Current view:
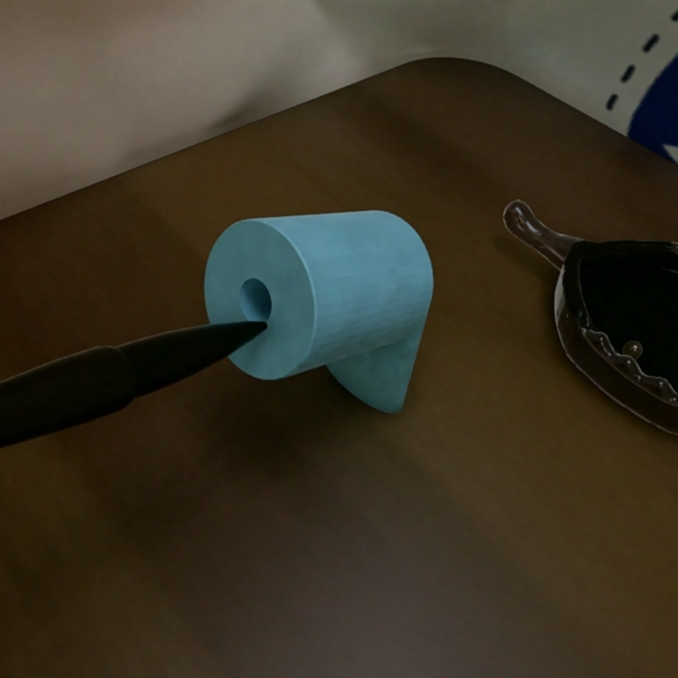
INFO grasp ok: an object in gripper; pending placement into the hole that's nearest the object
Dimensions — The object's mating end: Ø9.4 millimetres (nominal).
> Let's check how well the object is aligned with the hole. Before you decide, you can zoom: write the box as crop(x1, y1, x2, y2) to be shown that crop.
crop(170, 220, 350, 400)
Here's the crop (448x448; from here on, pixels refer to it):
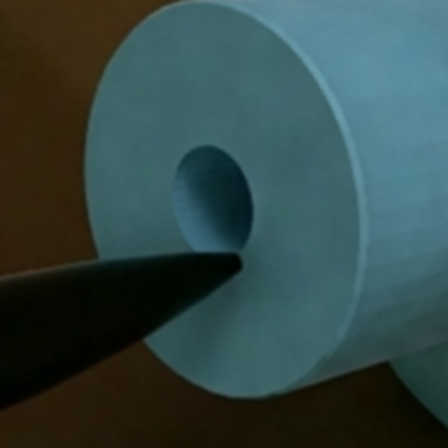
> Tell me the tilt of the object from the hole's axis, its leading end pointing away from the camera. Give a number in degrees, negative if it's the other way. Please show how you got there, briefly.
If it were straight, the object would be seen about 48° from end-on
It's seen about 46° from end-on
Its tail end leans 48 - 46 = 2° nearer to the camera, so its leading end points further from the camera
Answer: 2
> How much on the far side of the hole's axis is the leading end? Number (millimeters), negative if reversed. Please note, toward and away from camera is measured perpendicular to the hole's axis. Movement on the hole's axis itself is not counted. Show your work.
Leading end at (238, 261), hole at (212, 203)
Gap along the axis ≈ 0.4 mm
Pushed straight in, it lands at (242, 260)
Its miss has a component of 17.2 px nearer to the camera
Scale that way ≈ 7.63 px/mm
Offset = 17.2 / 7.63 = 2.3 mm
Answer: -2.3
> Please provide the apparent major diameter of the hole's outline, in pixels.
118
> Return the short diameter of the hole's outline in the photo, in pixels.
78
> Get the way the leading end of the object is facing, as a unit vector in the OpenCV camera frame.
[0.60, -0.25, 0.76]
